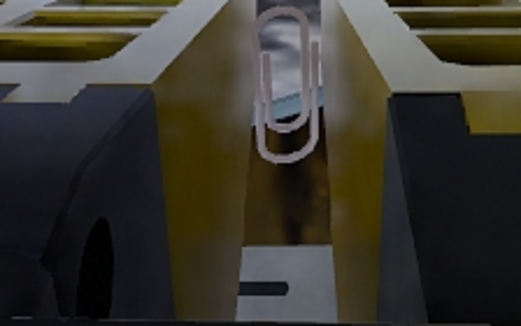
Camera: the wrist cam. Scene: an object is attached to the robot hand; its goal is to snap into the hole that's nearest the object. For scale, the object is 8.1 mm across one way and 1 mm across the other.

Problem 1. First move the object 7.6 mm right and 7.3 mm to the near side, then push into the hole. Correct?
No. That move goes the wrong way. Tilt the object's rear end 4° left and 2° to the far side, pivoting on its leading end. Turn it 16° clockwise, as seen from its rear end. Shift the object 7.6 mm left and 7.3 mm to the near side. Then push it straight in.
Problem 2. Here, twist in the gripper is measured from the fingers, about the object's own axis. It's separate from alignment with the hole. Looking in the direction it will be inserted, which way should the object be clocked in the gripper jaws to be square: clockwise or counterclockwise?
Clockwise
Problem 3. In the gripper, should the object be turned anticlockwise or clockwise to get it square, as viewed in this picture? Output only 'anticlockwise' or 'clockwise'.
clockwise
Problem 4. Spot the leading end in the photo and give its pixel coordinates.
[288, 161]
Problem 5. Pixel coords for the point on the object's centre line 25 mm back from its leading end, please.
[284, 30]
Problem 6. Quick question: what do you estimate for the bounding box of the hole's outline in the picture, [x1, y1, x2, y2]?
[222, 280, 289, 295]
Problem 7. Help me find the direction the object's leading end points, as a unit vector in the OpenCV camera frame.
[0.05, 0.69, 0.72]
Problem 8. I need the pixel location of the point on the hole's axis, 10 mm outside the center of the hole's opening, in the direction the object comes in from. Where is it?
[246, 248]
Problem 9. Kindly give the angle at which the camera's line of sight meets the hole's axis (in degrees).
32°
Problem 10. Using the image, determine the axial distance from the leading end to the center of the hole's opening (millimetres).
17.0 mm
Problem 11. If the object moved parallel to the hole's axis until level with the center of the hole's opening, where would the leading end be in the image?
[300, 234]
